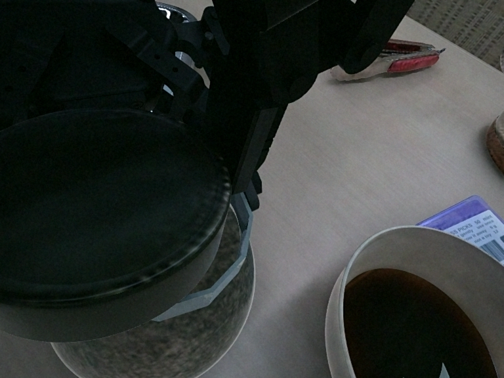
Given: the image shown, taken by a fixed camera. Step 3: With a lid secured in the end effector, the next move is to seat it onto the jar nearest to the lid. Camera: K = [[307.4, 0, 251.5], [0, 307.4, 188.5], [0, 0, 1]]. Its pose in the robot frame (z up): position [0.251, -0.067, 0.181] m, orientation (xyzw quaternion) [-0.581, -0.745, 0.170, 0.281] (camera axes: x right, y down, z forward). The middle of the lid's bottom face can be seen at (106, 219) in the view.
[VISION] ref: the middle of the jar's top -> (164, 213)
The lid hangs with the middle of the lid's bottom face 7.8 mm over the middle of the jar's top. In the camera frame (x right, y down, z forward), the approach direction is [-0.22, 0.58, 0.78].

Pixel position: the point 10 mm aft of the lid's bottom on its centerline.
(99, 196)
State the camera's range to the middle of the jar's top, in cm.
10.8 cm
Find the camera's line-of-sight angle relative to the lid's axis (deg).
41
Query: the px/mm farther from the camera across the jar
2.6
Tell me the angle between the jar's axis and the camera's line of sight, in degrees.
31
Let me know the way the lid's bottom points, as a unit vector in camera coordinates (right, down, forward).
[-0.16, 0.70, 0.70]
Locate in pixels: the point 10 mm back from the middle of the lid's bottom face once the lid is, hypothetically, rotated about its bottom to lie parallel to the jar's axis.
(100, 200)
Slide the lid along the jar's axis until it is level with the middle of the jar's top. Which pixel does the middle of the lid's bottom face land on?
(109, 232)
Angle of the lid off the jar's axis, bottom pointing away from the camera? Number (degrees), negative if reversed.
-9
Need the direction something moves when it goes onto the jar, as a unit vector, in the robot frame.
[0.00, 0.00, -1.00]
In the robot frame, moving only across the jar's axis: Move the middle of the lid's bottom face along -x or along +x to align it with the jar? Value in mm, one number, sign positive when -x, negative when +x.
11.5
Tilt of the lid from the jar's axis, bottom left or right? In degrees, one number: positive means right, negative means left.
0
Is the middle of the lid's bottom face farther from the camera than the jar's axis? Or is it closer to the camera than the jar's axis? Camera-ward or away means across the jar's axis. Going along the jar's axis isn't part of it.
closer
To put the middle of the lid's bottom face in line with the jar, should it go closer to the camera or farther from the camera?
farther
